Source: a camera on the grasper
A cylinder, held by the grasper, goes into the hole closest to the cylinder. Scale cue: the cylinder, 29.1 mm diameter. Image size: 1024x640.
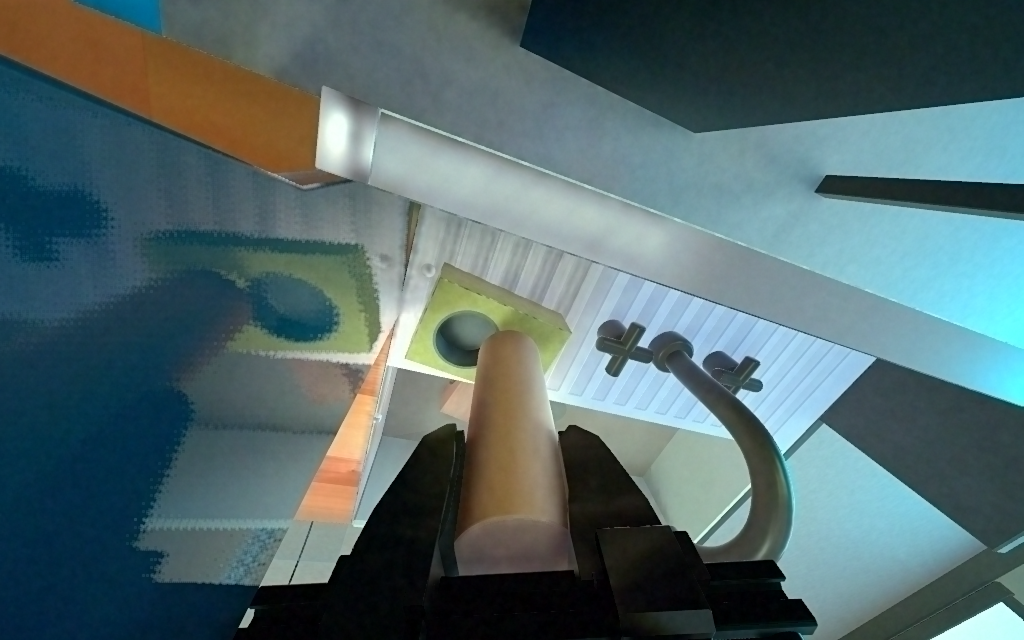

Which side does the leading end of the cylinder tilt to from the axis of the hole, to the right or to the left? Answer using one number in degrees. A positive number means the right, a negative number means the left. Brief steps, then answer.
Leading end at (508,357)
50 mm back along its center line: (511,432)
If it were straight, that would be at (523,439)
The difference has a component of 11.6 px to the left
At about 2.96 px/mm, that's 11.6 / 2.96 = 3.9 mm
Its tail end leans asin(3.9 / 50) = 4° that way, so its leading end points to the right
Final answer: +4

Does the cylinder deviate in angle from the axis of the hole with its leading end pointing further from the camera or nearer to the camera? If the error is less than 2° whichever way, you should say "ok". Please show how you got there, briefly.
If it were straight, the cylinder would be seen about 34° from end-on
It's seen about 30° from end-on
Its tail end leans 34 - 30 = 4° nearer to the camera, so its leading end points further from the camera
Final answer: Further

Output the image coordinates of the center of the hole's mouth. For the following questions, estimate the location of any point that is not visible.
(467,341)

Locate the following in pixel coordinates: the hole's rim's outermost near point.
(464,312)

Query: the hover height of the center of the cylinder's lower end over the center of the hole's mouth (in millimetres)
17.9 mm

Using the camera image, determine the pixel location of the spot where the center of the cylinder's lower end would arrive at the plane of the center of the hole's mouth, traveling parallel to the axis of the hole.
(505,338)
